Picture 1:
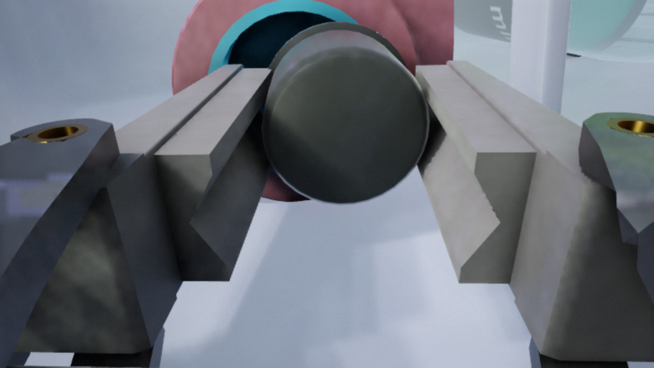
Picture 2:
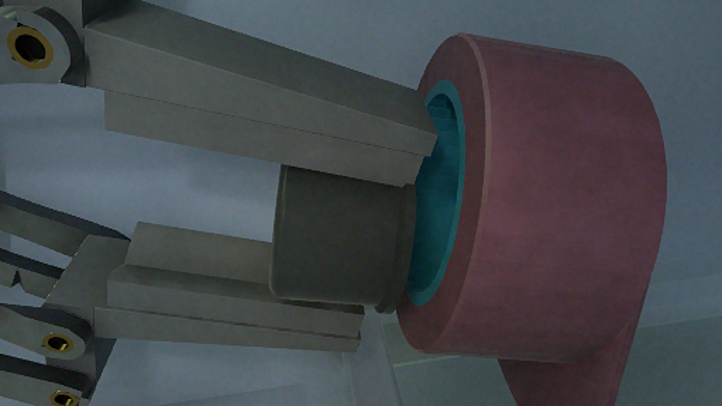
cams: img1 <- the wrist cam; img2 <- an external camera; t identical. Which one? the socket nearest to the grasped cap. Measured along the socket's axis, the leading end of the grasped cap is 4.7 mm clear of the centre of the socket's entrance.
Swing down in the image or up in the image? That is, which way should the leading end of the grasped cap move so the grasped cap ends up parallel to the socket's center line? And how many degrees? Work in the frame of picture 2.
0°

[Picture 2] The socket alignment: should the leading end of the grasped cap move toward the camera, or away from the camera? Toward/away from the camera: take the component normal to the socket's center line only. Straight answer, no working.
toward

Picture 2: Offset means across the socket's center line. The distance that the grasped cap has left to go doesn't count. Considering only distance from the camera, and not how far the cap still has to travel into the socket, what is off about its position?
It is too far from the camera
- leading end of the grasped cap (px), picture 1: (337, 99)
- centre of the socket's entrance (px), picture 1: (298, 95)
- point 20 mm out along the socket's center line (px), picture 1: (297, 120)
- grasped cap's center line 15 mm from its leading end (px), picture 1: (342, 118)
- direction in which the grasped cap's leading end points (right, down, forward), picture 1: [-0.06, -0.46, 0.89]
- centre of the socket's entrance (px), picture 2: (425, 192)
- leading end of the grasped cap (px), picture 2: (394, 228)
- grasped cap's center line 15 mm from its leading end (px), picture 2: (327, 221)
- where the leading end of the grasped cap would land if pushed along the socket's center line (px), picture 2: (414, 230)
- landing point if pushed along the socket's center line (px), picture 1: (336, 94)
